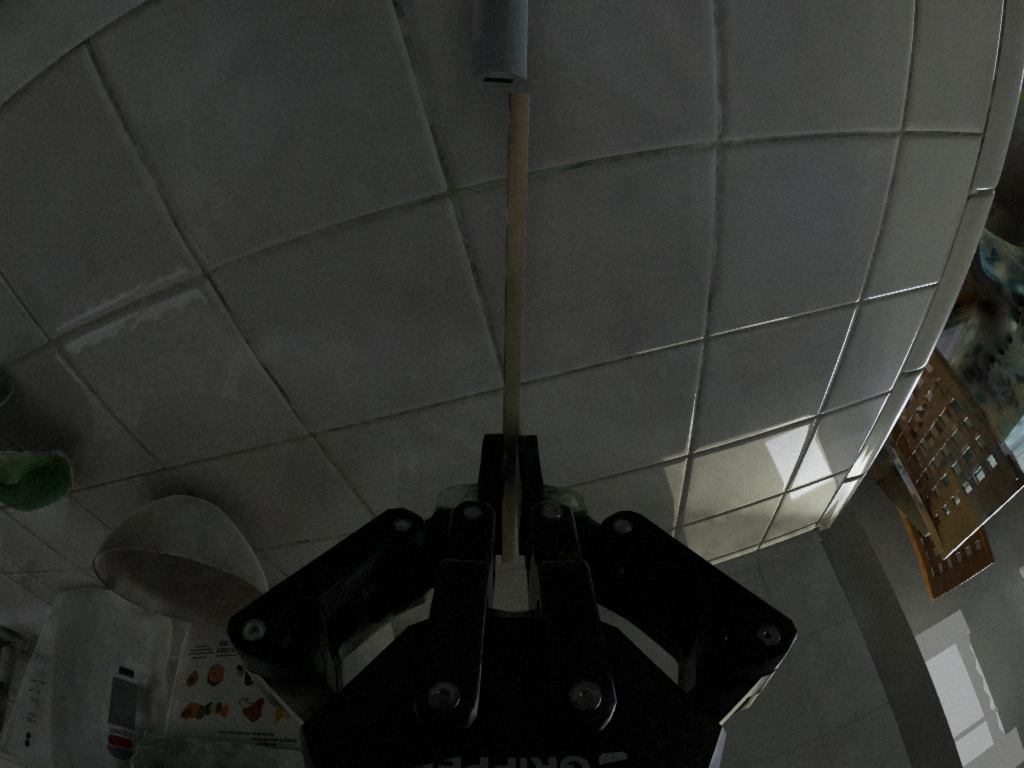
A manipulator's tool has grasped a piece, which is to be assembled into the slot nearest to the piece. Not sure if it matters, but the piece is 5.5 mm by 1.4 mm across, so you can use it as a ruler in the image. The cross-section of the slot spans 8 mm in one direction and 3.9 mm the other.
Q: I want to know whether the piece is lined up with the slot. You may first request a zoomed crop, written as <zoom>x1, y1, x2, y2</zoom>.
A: <zoom>460, 60, 590, 190</zoom>
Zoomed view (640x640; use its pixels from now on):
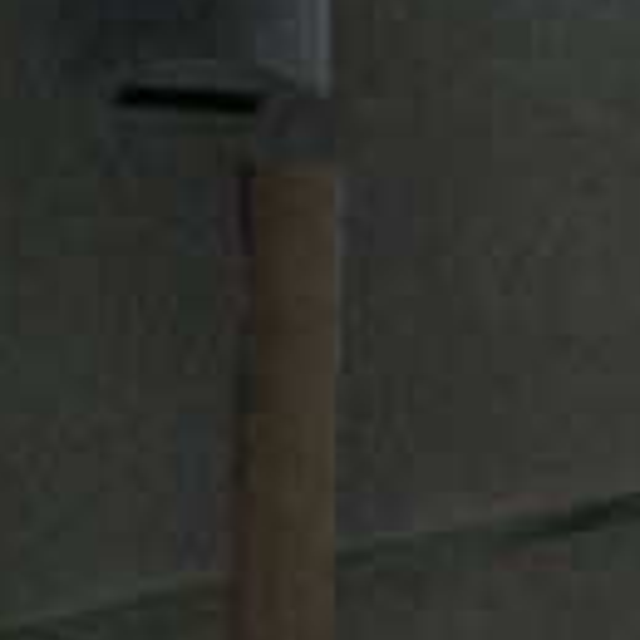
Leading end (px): (291, 161)
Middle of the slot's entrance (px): (189, 99)
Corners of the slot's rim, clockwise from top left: (121, 85), (268, 94), (254, 114), (111, 105)
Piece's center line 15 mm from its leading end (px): (285, 425)
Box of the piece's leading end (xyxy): [239, 158, 344, 164]
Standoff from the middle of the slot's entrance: 3.8 mm
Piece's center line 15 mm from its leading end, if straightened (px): (286, 421)
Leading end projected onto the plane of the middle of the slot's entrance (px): (293, 97)
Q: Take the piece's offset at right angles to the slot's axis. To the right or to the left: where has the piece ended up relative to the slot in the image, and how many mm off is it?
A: To the right, 5.6 mm
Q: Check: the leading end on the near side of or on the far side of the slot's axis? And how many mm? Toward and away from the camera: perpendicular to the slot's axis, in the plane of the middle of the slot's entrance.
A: 0.8 mm to the near side
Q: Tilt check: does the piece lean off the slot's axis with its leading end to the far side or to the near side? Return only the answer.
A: Near side
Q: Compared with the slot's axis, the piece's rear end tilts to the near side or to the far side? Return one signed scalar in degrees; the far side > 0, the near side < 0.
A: +12
